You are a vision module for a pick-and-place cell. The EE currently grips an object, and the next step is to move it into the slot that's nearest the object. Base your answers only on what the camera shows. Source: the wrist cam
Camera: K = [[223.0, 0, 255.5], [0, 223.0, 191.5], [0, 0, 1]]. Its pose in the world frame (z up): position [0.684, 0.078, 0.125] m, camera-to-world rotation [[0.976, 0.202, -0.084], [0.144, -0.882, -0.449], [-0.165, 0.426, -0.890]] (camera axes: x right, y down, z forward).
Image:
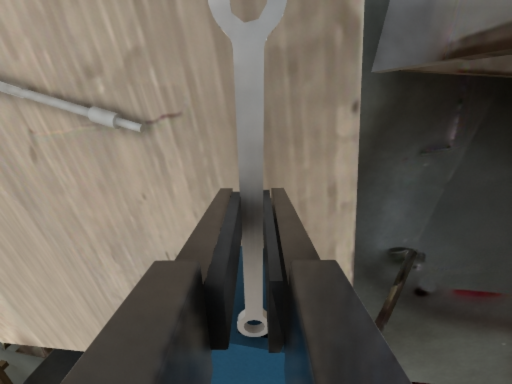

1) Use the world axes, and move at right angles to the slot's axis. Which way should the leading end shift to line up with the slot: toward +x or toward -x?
-x
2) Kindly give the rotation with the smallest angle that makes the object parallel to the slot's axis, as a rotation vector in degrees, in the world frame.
[-1, 0, -1]
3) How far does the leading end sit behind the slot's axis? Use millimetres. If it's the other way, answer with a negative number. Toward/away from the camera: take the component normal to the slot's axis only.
-3
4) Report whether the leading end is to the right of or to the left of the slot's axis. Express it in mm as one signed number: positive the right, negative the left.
1
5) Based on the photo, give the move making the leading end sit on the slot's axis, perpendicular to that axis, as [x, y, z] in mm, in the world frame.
[-1.1, -0.2, -2.6]
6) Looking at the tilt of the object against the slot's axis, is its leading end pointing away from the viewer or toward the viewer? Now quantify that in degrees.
0.5° away
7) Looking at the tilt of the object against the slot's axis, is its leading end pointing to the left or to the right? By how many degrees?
1.1° right
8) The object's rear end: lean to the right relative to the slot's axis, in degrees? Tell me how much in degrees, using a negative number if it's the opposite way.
-1.1
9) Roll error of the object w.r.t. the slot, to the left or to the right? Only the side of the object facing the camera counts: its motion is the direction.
right
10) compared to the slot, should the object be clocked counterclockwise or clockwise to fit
clockwise
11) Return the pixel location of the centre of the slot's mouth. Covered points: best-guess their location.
(253, 330)
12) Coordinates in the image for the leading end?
(254, 333)
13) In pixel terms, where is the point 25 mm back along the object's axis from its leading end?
(253, 294)
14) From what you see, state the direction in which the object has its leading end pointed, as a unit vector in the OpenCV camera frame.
[0.01, 0.90, 0.44]
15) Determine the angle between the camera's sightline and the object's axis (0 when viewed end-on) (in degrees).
31.5
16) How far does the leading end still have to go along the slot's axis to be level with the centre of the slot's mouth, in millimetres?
3 mm
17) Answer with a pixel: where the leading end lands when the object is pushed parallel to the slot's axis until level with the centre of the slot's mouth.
(254, 336)
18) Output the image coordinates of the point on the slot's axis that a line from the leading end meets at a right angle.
(253, 327)
